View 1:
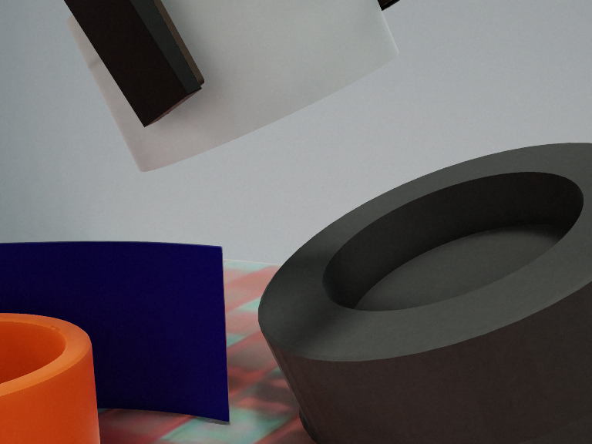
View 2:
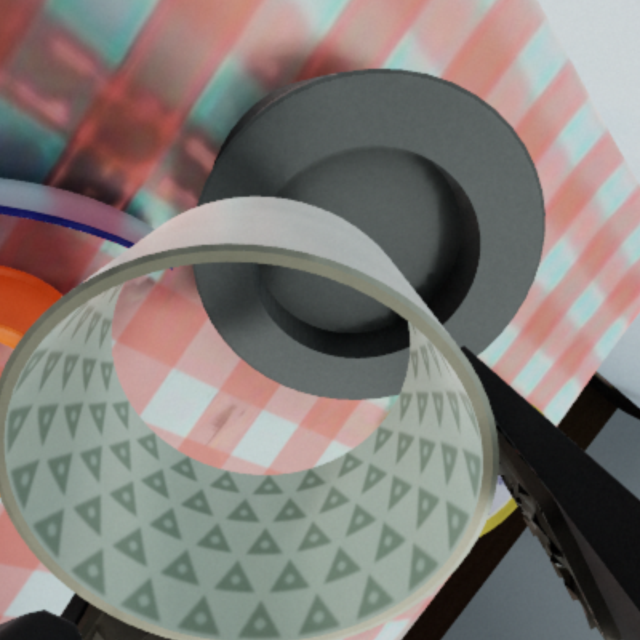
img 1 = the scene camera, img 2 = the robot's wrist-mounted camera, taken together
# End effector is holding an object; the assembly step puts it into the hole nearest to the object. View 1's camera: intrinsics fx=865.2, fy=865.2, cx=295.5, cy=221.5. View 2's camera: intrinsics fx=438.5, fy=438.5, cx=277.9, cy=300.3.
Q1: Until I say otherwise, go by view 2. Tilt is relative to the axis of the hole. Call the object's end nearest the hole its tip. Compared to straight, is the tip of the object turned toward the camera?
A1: No

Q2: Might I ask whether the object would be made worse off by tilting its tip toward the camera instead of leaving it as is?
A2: No

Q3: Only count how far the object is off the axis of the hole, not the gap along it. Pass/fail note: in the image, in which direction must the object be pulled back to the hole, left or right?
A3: Right

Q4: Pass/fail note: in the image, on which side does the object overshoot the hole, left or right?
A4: Left

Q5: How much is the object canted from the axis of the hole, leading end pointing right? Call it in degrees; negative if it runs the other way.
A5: -1

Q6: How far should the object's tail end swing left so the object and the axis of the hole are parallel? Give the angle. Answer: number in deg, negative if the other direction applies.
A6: 1
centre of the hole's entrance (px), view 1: (446, 235)
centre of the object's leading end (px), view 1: (267, 110)
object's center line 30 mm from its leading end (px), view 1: (223, 11)
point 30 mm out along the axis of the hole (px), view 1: (412, 149)
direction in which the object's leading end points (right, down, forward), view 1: [0.41, 0.89, 0.21]
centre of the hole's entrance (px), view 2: (364, 264)
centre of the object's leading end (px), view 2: (259, 357)
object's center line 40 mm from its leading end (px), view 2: (244, 470)
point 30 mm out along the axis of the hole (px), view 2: (378, 301)
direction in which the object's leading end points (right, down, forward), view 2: [0.03, -0.36, 0.93]
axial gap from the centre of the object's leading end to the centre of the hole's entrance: 5.94 cm
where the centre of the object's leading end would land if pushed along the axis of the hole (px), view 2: (269, 267)
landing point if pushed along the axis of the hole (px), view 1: (346, 285)
